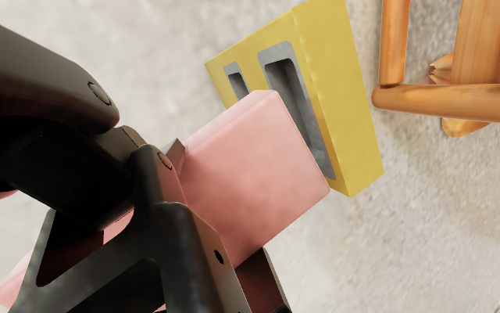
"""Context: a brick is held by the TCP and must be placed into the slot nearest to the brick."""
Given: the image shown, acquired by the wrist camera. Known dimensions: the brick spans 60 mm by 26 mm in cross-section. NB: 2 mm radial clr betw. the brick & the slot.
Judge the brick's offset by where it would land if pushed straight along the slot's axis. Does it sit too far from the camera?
No.

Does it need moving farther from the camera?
Yes.

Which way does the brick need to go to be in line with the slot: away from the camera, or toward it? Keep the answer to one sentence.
It needs to go away from the camera.

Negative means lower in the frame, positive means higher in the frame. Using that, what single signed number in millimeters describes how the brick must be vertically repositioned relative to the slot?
+10.1 mm

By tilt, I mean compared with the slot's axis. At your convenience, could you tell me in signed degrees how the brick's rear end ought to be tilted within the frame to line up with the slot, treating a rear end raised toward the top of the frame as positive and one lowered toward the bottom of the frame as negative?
+5°

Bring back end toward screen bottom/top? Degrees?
Toward screen top, 5°

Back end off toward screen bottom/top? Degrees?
Toward screen bottom, 5°

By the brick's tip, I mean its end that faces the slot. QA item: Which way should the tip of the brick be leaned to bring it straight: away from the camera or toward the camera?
The tip should be leaned 8° away from the camera.

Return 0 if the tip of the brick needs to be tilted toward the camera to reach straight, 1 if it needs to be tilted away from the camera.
1

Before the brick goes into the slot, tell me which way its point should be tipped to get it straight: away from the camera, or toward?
Away
